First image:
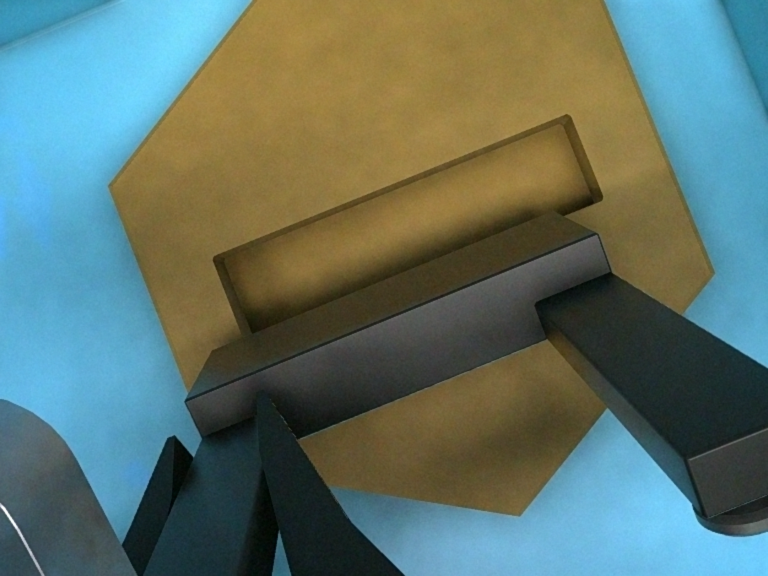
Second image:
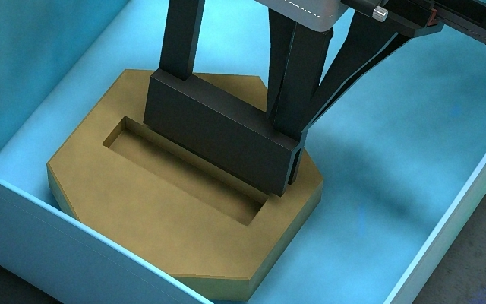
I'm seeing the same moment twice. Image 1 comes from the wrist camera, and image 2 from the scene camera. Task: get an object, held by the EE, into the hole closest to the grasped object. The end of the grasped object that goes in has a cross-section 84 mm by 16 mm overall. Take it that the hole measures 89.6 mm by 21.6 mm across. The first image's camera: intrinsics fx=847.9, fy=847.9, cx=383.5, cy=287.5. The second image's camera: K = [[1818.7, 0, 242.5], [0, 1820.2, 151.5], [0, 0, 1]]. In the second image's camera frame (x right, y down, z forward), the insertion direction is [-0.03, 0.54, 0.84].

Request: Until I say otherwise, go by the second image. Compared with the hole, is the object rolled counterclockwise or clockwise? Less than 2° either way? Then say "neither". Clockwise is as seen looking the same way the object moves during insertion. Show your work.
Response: Across its leading end, its midline runs from (150, 114) to (288, 189)
Matched to the hole, that would run from (151, 114) to (287, 189)
So it's rolled about 1° counterclockwise
So: neither
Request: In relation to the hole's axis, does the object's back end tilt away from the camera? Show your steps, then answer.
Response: If it were straight, the object would be seen about 33° from end-on
It's seen about 45° from end-on
Its back end leans 45 - 33 = 12° away from the camera, so its leading end points toward the camera
So: yes
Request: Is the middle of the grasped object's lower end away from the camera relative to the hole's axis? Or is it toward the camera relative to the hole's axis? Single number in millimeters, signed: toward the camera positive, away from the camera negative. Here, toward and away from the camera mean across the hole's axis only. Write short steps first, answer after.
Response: Leading end at (218, 151), hole at (184, 170)
Gap along the axis ≈ 3.7 mm
Pushed straight in, it lands at (218, 155)
Its miss has a component of 15.4 px away from the camera
Scale that way ≈ 1.64 px/mm
Offset = 15.4 / 1.64 = 9.4 mm
So: -9.4
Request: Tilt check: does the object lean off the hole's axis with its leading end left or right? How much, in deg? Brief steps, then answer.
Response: Leading end at (218, 151)
50 mm back along its center line: (232, 81)
If it were straight, that would be at (220, 96)
The difference has a component of 12.0 px right
At about 2.02 px/mm, that's 12.0 / 2.02 = 5.9 mm
Its back end leans asin(5.9 / 50) = 7° that way, so its leading end points left
So: left, 7°
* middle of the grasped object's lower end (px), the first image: (394, 312)
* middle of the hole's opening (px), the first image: (405, 228)
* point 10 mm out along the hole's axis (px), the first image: (404, 225)
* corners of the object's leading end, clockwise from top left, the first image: (210, 350), (554, 209), (578, 274), (239, 411)
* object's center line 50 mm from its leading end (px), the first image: (411, 381)
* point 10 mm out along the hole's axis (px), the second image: (185, 159)
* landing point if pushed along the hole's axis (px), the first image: (394, 312)
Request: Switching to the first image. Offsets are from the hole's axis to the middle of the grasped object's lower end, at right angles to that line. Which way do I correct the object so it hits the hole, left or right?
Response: right
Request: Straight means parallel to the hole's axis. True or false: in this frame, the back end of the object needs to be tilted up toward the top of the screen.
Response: True
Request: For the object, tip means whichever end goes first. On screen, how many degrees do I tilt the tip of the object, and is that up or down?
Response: 13°, down
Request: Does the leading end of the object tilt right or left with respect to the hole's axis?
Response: left
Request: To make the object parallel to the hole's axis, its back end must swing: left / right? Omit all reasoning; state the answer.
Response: left
